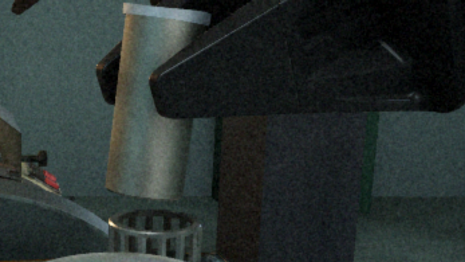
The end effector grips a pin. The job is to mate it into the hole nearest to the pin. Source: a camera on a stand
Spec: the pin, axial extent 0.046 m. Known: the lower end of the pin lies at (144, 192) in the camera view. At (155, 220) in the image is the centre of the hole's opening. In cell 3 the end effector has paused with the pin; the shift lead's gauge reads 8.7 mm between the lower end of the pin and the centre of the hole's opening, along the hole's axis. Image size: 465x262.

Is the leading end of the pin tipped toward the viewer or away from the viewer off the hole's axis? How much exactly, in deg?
3° toward
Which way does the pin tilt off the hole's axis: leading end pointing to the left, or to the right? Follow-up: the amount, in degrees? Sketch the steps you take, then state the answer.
Leading end at (144, 192)
30 mm back along its center line: (159, 73)
If it were straight, that would be at (147, 73)
The difference has a component of 11.3 px to the right
At about 4.08 px/mm, that's 11.3 / 4.08 = 2.8 mm
Its top leans asin(2.8 / 30) = 5° that way, so its leading end points to the left
Final answer: 5° left
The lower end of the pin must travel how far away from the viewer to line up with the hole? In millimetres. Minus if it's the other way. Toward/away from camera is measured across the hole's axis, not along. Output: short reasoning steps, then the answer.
Leading end at (144, 192), hole at (155, 220)
Gap along the axis ≈ 8.7 mm
Pushed straight in, it lands at (142, 226)
Its miss has a component of 6.2 px toward the viewer
Scale that way ≈ 0.99 px/mm
Offset = 6.2 / 0.99 = 6.3 mm
Final answer: +6.3
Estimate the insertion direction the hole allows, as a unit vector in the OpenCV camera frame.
[-0.05, 0.98, 0.22]
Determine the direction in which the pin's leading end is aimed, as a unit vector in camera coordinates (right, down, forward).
[-0.14, 0.98, 0.16]
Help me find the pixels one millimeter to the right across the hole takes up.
3.8
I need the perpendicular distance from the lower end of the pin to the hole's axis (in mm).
7.0
